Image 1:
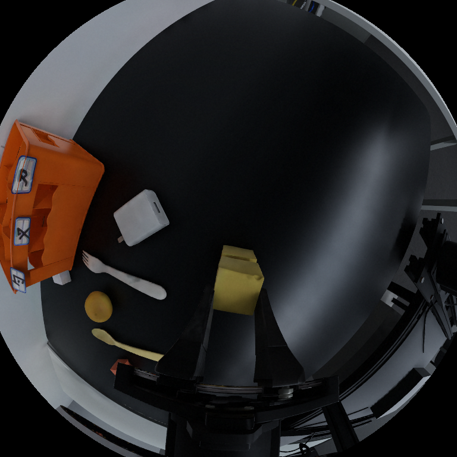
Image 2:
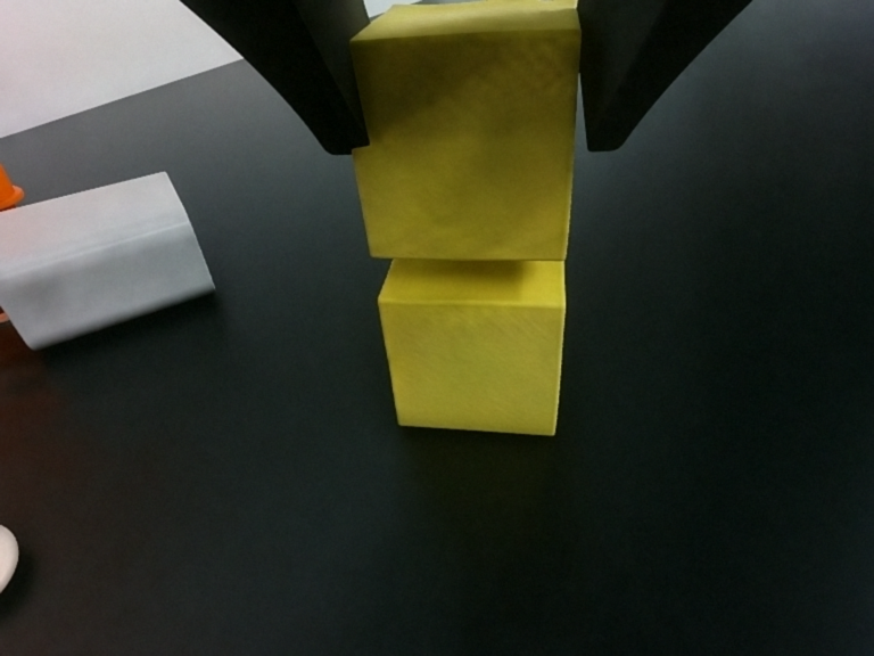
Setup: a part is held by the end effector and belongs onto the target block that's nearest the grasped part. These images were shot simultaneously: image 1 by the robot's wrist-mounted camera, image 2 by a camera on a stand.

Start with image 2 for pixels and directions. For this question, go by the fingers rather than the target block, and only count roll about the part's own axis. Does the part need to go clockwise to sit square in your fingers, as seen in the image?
No
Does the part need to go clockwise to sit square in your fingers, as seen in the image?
No
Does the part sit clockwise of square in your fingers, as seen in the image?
Yes
